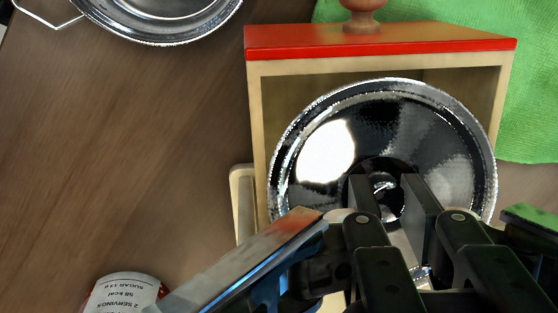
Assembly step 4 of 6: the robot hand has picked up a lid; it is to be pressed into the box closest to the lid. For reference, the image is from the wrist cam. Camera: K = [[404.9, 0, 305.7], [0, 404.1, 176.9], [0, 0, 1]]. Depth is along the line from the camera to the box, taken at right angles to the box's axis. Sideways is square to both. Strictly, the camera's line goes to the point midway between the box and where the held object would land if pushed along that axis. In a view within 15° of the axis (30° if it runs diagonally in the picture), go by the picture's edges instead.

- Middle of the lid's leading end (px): (380, 193)
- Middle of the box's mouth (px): (376, 190)
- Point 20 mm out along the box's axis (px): (389, 212)
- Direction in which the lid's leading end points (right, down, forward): [0.00, -0.30, 0.96]
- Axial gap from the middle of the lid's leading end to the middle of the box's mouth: 14.4 mm
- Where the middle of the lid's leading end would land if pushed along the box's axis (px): (371, 178)
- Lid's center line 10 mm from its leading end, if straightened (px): (387, 205)
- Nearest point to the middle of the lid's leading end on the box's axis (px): (385, 205)
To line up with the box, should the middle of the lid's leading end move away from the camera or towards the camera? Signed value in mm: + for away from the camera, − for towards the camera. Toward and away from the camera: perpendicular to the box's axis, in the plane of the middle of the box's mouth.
+7.3
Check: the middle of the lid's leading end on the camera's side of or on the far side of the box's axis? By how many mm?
Camera's side, 7.3 mm
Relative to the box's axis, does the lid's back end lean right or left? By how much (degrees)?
Left, 1°
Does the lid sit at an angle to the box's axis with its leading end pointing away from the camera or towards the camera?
Away
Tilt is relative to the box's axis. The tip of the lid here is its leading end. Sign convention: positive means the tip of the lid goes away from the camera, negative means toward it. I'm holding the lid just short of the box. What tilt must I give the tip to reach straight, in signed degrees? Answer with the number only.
-13
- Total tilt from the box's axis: 13°
